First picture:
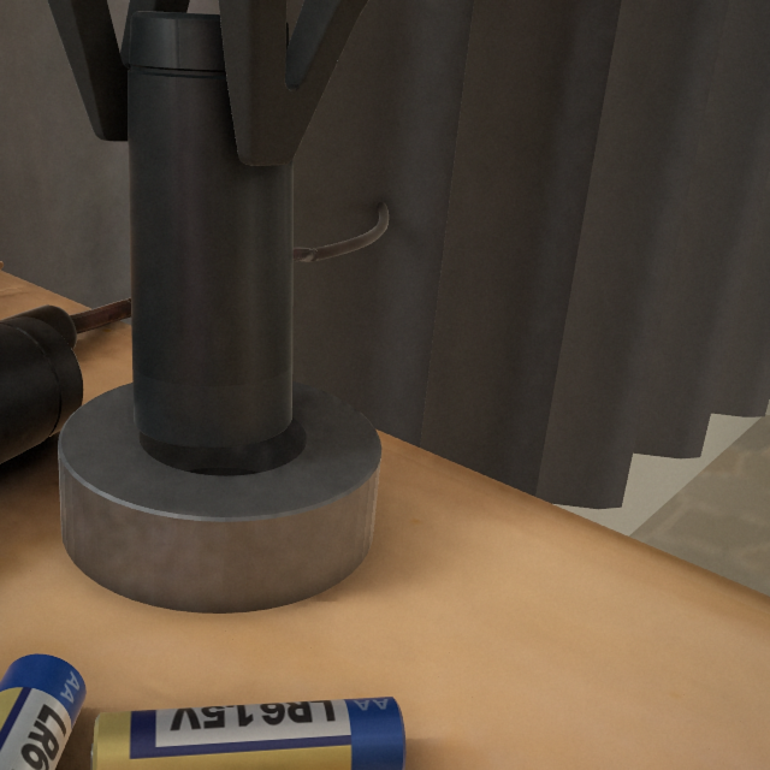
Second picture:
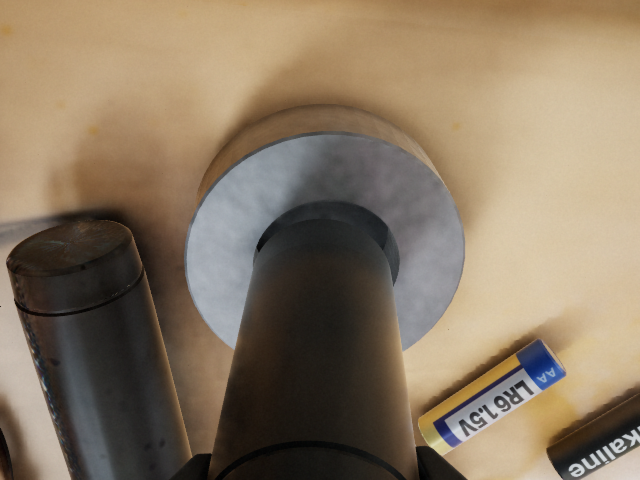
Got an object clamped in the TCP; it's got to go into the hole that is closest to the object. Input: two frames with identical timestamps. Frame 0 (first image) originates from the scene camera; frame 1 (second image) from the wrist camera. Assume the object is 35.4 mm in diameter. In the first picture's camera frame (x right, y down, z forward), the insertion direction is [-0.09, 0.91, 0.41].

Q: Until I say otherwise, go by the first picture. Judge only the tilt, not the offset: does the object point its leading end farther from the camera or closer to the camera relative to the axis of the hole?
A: Closer

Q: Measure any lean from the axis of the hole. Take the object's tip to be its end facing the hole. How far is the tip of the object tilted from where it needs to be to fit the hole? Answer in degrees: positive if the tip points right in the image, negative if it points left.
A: +2.0°

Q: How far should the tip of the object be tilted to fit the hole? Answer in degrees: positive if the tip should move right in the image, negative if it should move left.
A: -2.0°

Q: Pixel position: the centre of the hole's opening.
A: (223, 434)

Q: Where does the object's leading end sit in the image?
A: (213, 418)

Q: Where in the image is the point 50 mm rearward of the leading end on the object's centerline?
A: (211, 198)

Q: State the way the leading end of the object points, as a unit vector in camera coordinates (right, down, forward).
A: [-0.04, 0.95, 0.32]

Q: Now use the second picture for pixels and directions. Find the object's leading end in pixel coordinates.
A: (321, 281)

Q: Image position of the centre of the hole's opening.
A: (326, 266)

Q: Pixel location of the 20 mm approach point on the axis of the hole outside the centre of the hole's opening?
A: (333, 310)

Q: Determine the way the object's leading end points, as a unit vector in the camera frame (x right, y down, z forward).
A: [0.02, -0.42, 0.91]

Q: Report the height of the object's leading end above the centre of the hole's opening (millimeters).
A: 4.3 mm

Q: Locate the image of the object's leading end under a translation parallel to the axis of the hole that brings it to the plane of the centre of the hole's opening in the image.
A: (320, 273)

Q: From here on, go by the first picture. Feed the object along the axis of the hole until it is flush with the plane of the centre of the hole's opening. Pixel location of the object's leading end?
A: (213, 435)

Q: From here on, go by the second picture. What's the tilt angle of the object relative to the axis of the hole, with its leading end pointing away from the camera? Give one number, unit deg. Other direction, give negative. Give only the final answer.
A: +3.8
